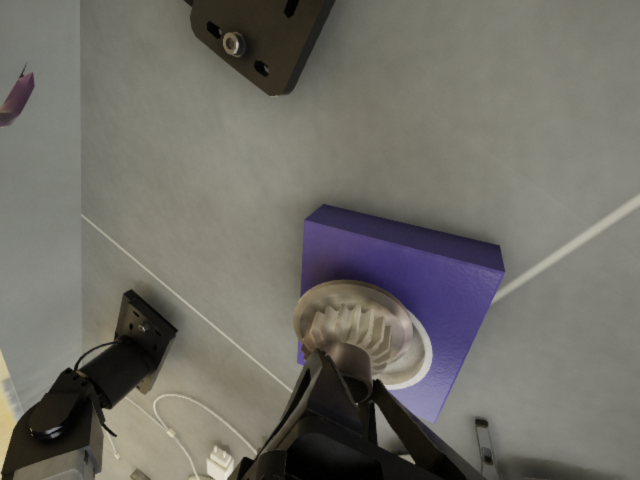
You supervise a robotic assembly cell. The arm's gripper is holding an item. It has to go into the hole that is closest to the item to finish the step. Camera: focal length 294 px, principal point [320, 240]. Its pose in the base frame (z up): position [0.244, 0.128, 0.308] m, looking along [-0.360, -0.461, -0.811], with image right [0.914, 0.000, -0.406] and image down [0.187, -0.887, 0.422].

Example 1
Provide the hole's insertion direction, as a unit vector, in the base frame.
[0.00, 0.00, -1.00]
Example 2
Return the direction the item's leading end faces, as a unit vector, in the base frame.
[-0.22, 0.10, -0.97]
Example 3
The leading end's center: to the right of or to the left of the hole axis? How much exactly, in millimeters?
left, 15.5 mm
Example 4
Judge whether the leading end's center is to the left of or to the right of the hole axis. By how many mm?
left, 15.5 mm
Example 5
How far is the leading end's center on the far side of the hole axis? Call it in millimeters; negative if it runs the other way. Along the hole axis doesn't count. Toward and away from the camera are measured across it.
-22.7
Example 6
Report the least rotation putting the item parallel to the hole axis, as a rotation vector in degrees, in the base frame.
[-6, -13, 0]
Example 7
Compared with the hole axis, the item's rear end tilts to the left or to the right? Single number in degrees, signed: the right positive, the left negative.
14
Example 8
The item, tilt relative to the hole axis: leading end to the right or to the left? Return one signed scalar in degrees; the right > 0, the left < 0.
-14
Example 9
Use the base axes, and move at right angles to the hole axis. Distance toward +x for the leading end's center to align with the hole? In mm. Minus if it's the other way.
9.9
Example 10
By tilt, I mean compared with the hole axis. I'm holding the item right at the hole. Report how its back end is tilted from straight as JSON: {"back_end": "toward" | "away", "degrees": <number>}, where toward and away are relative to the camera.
{"back_end": "away", "degrees": 3}
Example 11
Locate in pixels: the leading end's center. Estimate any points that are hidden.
[351, 324]
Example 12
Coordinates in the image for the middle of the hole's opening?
[368, 342]
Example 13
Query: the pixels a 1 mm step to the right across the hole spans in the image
1.4
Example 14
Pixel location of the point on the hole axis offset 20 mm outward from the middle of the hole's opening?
[360, 363]
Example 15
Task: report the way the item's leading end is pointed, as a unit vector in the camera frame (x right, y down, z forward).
[0.19, -0.54, 0.82]
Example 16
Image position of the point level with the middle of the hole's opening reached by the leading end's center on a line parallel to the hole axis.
[357, 312]
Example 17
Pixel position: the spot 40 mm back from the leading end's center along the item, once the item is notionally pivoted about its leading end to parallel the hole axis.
[328, 371]
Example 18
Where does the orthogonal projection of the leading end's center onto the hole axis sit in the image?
[362, 356]
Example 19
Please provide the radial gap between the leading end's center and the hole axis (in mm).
27.5 mm
